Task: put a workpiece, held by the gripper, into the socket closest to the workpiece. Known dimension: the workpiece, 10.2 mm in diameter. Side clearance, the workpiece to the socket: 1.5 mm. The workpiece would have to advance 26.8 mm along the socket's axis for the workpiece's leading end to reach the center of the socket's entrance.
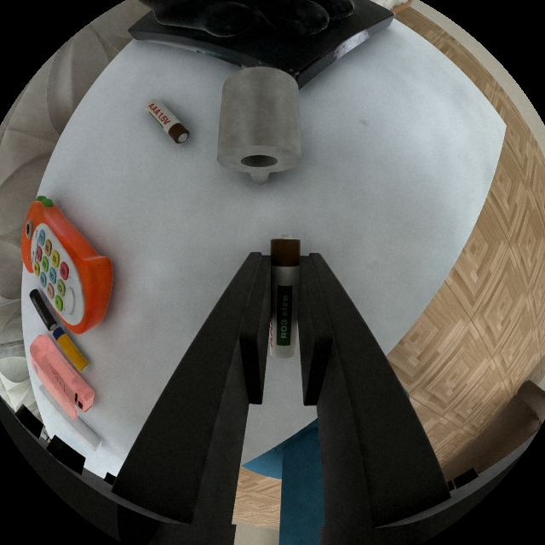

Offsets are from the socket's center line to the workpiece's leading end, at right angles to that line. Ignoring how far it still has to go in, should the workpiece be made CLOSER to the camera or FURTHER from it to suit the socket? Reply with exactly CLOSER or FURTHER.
FURTHER

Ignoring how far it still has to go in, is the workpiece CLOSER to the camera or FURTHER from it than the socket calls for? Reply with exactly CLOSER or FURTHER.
CLOSER

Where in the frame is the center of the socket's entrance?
[259, 161]

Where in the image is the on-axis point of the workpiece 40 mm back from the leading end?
[283, 343]

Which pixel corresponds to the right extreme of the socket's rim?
[277, 161]

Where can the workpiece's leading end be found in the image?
[285, 234]

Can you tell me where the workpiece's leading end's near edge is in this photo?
[286, 234]

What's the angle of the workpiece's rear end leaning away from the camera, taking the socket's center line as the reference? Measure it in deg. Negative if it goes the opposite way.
+1

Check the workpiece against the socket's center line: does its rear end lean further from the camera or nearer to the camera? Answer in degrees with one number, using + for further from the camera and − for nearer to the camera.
+1

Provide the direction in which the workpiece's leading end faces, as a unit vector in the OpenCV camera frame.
[0.01, -0.98, -0.19]

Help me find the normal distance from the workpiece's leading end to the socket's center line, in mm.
9.6 mm
